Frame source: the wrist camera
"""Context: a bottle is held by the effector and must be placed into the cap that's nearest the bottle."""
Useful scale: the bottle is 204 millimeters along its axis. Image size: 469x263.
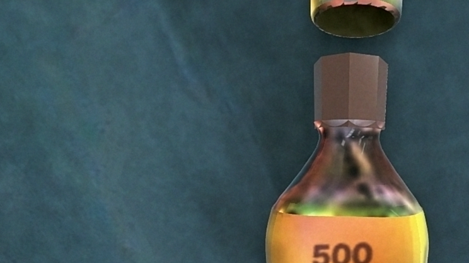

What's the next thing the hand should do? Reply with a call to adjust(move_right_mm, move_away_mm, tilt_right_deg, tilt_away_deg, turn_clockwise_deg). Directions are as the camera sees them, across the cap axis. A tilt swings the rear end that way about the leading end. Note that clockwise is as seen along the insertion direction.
adjust(1.5, 3.3, 0, 0, 0)

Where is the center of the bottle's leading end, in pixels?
(350, 64)

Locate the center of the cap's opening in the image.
(355, 22)

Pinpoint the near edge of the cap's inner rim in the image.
(356, 3)

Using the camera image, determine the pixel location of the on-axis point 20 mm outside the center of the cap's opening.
(353, 82)

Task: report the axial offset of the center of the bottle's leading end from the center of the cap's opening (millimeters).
14.7 mm

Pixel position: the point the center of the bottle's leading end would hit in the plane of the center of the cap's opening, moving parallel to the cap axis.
(351, 18)

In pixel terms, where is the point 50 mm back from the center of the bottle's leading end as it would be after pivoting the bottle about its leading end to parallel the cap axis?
(347, 196)

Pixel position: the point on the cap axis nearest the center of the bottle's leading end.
(354, 66)
